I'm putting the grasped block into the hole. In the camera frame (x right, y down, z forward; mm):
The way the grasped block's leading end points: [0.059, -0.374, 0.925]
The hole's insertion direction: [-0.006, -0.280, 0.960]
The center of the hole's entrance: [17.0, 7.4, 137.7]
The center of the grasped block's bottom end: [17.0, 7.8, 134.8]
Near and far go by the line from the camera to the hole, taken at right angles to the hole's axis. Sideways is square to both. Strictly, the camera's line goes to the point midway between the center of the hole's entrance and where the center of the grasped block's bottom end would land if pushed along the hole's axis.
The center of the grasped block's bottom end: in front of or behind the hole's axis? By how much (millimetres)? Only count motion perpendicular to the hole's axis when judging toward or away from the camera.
in front, 0.5 mm
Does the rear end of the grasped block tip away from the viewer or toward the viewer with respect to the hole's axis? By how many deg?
away, 4.0°
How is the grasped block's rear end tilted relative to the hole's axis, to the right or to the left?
left
